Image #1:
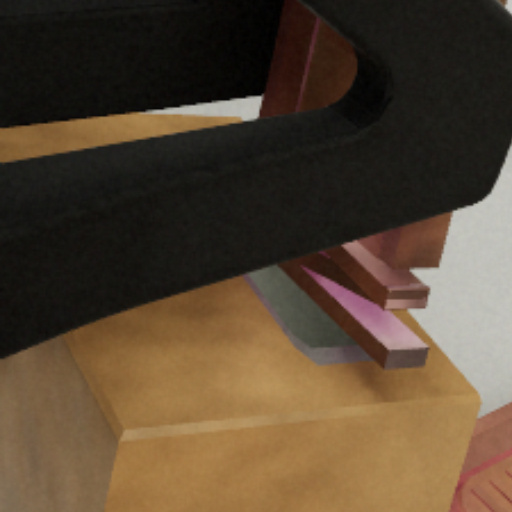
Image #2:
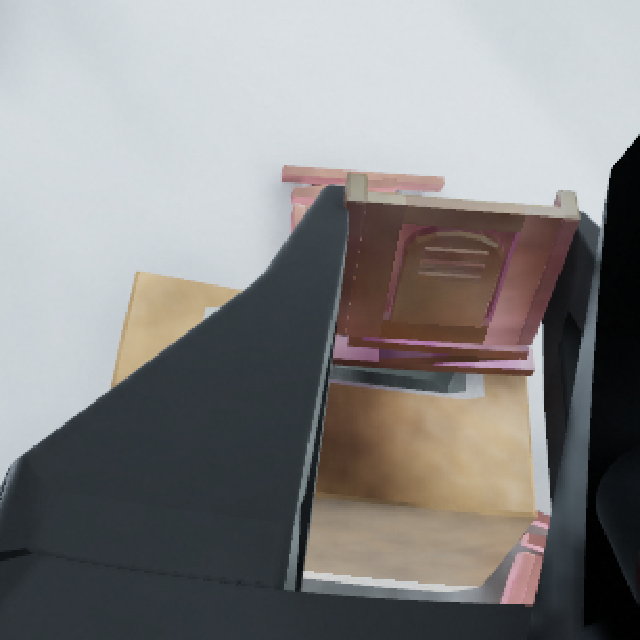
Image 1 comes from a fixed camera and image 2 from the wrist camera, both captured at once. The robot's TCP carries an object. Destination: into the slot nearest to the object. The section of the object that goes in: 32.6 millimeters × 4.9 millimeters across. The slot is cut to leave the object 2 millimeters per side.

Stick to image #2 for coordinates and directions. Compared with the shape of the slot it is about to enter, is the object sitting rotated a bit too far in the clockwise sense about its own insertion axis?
No
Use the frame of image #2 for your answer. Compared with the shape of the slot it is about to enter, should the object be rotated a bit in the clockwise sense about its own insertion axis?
Yes
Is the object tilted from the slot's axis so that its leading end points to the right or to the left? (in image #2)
right
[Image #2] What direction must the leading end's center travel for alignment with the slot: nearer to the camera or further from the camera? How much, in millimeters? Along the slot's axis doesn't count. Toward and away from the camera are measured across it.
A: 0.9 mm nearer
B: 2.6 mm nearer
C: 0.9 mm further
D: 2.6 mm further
B
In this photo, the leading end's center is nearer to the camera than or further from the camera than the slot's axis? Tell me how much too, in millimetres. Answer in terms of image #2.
further, 2.6 mm
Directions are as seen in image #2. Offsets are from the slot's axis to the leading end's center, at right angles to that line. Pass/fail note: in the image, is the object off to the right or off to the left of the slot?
Off to the right
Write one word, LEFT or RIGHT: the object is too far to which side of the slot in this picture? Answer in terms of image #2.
RIGHT
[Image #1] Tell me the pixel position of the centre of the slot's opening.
(272, 248)
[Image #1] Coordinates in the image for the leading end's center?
(318, 286)
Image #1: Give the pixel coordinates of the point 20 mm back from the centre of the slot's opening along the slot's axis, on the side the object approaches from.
(317, 62)
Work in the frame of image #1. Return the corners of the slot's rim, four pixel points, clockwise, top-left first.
(166, 165), (248, 166), (393, 342), (303, 349)
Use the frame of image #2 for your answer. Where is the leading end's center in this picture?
(422, 360)
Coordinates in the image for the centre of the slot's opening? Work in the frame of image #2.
(344, 354)
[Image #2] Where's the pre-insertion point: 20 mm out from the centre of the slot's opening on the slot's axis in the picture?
(369, 276)
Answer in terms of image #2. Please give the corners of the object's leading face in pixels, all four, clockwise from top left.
(310, 340), (530, 354), (532, 376), (309, 363)
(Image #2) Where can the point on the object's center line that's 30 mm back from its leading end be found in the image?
(456, 228)
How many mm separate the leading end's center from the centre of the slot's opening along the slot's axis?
2.0 mm
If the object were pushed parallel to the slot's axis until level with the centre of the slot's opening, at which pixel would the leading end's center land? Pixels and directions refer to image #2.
(419, 367)
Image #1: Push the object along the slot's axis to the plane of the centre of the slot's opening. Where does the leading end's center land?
(314, 305)
